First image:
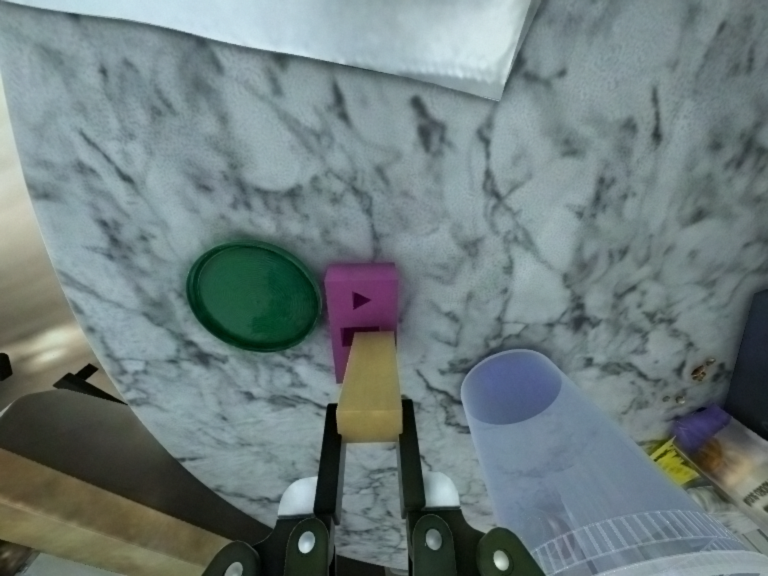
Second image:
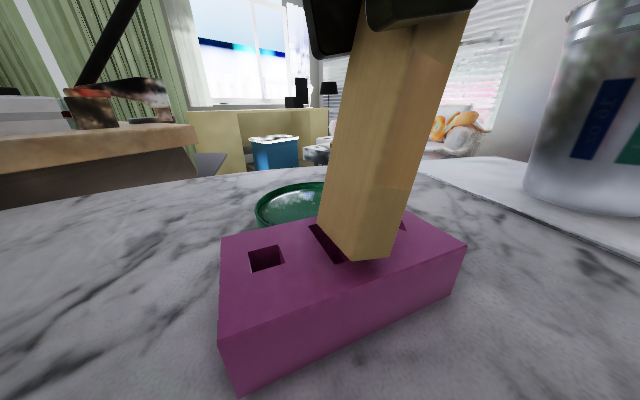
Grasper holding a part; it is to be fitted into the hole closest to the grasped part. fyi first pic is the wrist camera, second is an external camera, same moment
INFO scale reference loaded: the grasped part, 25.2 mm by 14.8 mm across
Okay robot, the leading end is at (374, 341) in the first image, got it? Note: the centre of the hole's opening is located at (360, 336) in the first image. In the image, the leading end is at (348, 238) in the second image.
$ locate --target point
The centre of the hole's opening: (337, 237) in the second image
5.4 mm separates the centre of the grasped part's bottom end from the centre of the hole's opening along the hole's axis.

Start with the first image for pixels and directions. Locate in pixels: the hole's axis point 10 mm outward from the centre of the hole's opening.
(360, 346)

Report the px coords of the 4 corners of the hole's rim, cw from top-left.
(340, 327), (380, 326), (380, 345), (342, 346)

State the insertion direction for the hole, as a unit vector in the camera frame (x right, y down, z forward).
[-0.06, -0.47, 0.88]

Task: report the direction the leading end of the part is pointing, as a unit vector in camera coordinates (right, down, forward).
[-0.01, -0.25, 0.97]

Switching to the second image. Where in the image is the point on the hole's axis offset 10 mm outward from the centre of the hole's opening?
(338, 215)

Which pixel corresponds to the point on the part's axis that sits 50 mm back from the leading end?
(389, 79)

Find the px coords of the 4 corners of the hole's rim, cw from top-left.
(307, 225), (339, 218), (374, 252), (334, 265)

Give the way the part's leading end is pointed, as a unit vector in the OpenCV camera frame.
[-0.19, 0.94, 0.28]

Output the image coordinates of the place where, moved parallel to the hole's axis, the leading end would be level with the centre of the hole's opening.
(348, 251)

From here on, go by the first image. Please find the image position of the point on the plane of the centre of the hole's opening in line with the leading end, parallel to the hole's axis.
(374, 336)

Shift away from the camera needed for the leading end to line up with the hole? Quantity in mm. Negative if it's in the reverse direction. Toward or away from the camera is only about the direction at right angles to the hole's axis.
-0.3

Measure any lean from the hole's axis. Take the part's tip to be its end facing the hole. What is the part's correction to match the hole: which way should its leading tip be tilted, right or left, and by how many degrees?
Left, 3 degrees

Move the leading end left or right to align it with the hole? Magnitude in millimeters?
left, 8.9 mm

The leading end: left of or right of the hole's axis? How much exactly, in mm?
right, 8.9 mm

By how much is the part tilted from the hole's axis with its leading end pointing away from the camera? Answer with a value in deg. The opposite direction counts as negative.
14

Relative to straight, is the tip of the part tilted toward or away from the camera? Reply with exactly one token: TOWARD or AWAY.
AWAY

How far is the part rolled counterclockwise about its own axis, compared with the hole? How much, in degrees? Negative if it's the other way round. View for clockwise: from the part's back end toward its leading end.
1

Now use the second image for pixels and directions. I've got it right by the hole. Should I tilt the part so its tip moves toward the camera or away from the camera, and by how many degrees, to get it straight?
Tip away from the camera, 10°

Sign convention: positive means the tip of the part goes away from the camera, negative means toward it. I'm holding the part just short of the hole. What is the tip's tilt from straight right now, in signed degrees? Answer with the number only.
-10
